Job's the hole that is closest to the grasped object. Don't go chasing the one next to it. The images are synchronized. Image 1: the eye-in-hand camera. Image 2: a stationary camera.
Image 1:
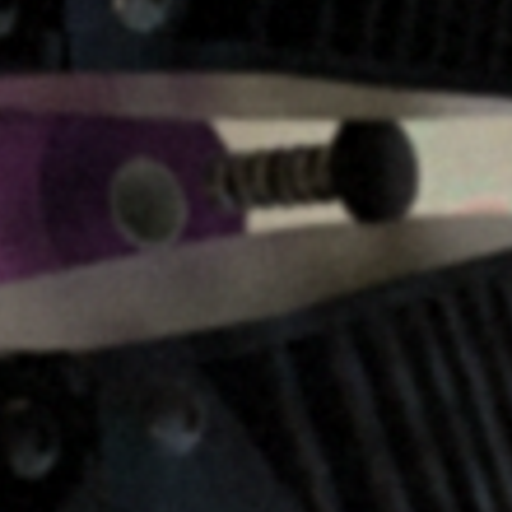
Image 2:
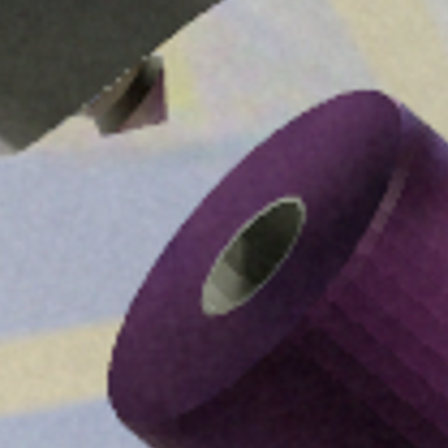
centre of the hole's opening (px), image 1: [148, 203]
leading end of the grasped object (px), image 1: [200, 185]
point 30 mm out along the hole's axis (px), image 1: [476, 143]
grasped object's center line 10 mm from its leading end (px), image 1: [323, 173]
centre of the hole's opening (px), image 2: [253, 255]
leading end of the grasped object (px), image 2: [167, 122]
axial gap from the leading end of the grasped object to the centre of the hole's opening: 8.1 mm
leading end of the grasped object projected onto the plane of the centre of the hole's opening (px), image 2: [296, 232]
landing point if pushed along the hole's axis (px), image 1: [114, 201]

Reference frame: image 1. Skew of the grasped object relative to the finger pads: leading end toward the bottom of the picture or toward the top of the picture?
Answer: down

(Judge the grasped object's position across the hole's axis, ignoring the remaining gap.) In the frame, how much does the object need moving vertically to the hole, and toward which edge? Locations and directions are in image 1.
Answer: 0.6 mm, toward the bottom edge

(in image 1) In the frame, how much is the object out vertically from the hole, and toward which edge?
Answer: 0.6 mm, toward the top edge

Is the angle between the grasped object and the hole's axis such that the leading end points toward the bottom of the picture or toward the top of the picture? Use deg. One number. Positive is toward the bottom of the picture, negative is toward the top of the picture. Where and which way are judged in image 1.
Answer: -4.4

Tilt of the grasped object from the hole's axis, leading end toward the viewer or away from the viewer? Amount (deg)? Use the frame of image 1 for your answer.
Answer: toward, 6.4 degrees

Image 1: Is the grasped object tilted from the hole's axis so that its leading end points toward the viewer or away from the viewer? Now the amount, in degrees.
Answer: toward, 6.4 degrees

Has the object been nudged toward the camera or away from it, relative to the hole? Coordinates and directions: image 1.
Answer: Toward it

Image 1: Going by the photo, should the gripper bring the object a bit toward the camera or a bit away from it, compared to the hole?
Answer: A bit away from the camera, 2.9 mm.
